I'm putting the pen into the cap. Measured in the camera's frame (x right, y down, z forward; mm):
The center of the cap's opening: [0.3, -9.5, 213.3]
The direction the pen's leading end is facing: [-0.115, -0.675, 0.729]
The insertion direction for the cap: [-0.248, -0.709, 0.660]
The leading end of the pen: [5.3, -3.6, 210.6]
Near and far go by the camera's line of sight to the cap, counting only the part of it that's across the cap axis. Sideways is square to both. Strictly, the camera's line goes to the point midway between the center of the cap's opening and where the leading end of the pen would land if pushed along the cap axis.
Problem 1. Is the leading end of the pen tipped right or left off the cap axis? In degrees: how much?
right, 6°

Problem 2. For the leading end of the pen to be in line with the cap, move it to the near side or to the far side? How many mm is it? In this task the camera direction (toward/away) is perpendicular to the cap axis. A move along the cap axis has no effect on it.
near side, 2.8 mm

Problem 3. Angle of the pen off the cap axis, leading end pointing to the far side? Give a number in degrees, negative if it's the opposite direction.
6

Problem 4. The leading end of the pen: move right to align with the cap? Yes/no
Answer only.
no
